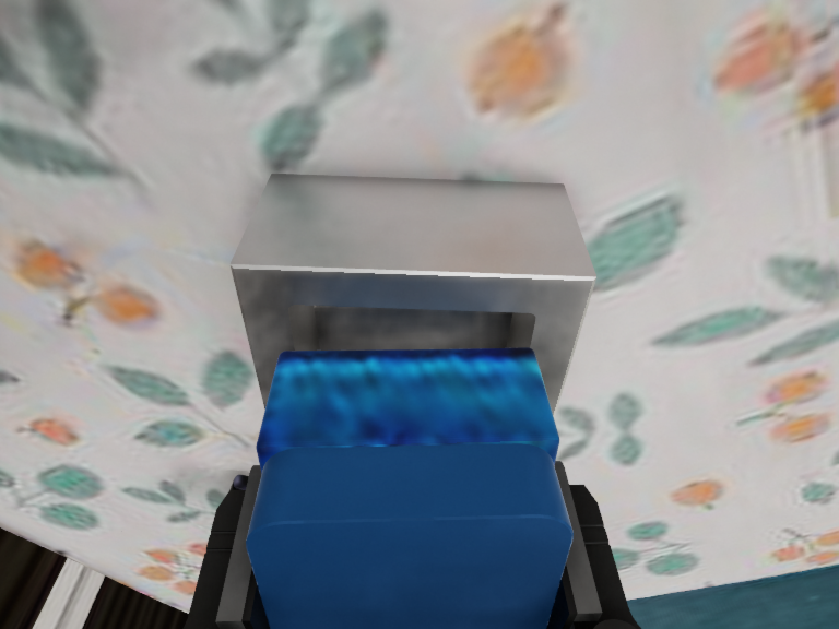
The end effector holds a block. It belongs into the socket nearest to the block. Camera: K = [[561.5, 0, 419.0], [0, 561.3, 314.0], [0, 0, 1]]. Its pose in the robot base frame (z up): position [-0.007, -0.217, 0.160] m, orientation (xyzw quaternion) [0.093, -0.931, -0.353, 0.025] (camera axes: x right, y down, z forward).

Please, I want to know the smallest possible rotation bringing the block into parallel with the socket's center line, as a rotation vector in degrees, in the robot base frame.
[-6, 2, 0]
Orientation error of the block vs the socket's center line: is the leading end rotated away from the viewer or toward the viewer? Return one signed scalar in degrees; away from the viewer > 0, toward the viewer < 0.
6
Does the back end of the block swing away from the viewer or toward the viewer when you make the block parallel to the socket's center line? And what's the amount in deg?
away, 6°
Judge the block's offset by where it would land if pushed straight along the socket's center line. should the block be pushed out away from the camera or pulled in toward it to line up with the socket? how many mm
pulled in toward the camera, 1.0 mm
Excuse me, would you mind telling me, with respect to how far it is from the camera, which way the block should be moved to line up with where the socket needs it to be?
Nearer the camera
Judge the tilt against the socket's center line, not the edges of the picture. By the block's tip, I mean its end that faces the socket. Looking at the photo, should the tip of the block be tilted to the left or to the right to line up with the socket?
To the right.
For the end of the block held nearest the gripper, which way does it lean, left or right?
right
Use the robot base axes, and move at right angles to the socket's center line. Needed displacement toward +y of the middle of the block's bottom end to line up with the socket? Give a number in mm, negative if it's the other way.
-1.0
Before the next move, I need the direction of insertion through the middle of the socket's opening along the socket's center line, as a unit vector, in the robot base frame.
[0.00, 0.00, -1.00]
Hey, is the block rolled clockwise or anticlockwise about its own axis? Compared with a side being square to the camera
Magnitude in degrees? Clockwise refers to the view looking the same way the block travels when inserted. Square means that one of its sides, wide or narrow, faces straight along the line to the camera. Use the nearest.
clockwise, 1°
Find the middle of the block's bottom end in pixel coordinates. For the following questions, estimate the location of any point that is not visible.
(408, 432)
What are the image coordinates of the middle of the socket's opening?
(410, 390)
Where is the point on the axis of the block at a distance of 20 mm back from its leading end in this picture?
(409, 492)
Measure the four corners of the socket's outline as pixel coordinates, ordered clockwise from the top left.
(286, 304), (537, 313), (505, 457), (311, 450)
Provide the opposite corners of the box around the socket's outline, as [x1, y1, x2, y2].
[286, 304, 537, 457]
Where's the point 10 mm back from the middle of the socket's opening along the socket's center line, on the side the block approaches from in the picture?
(409, 417)
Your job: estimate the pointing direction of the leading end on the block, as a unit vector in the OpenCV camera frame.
[-0.04, -0.58, 0.81]
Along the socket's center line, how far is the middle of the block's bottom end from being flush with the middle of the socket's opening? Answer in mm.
14.7 mm
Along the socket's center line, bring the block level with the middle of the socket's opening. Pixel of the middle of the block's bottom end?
(410, 393)
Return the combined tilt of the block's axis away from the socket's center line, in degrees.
7°
